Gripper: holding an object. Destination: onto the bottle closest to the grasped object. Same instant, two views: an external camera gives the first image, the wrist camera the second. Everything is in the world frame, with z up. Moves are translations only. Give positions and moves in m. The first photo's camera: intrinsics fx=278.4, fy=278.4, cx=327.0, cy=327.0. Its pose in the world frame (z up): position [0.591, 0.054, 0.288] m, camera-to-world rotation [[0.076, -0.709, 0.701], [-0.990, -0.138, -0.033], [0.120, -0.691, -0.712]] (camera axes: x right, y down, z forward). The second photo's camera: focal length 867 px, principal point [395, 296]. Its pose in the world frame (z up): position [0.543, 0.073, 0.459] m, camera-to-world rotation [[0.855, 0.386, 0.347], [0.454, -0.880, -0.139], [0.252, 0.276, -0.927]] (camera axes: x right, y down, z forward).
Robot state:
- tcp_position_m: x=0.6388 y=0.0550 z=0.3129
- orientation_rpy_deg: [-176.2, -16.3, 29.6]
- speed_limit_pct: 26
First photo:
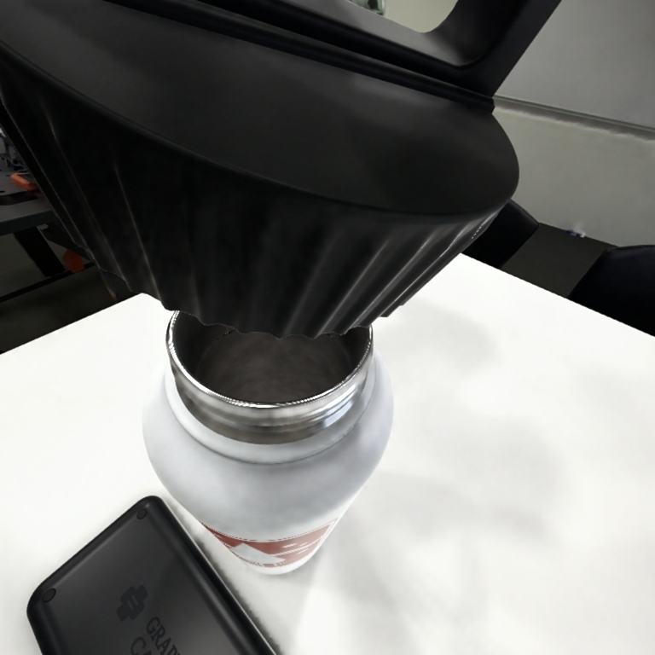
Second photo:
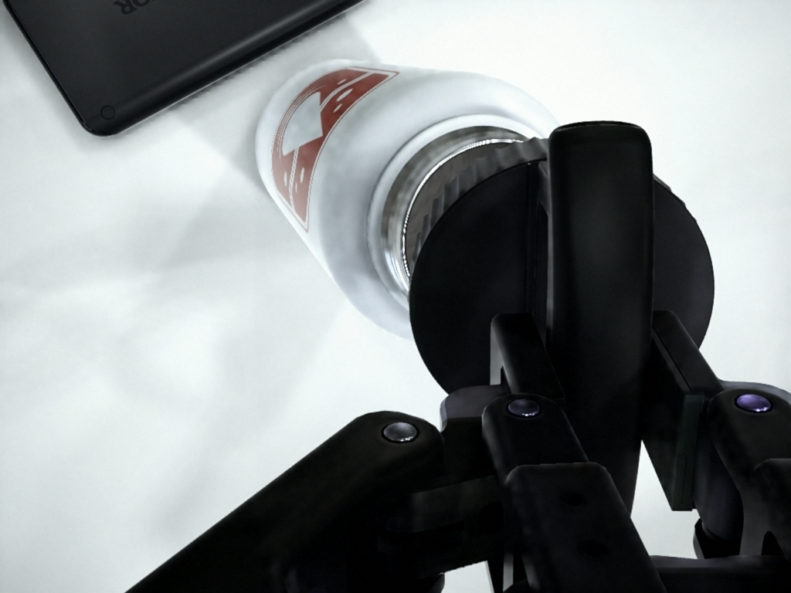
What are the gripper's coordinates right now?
x=0.6388 y=0.0550 z=0.3129

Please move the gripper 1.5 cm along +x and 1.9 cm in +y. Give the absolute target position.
x=0.6538 y=0.0740 z=0.3129

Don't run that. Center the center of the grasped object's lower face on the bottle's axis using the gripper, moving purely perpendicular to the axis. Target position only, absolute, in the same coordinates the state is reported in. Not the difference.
x=0.6389 y=0.0553 z=0.3129
